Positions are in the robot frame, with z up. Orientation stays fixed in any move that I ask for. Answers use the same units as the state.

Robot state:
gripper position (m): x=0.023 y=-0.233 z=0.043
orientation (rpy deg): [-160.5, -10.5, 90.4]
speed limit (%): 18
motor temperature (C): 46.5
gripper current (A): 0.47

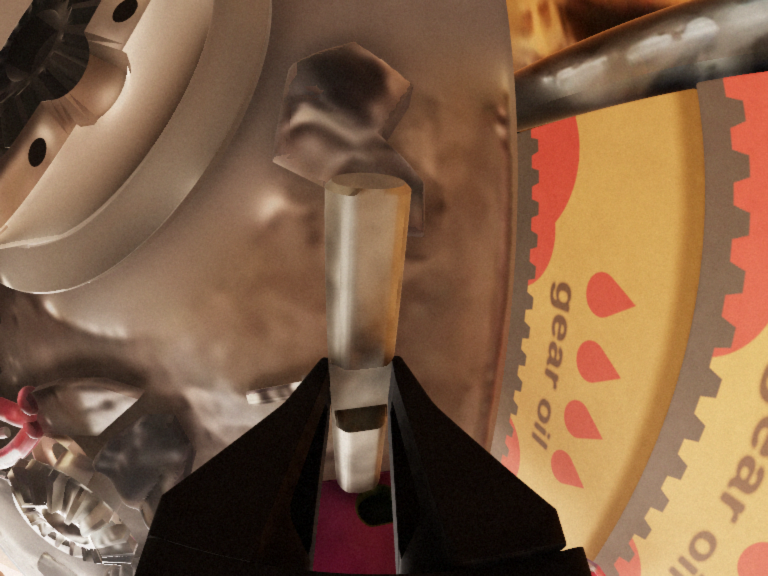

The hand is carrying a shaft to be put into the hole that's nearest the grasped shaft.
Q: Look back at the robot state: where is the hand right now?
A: x=0.023 y=-0.233 z=0.043
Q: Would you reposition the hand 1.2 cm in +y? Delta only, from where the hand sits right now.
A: x=0.000 y=0.012 z=0.000
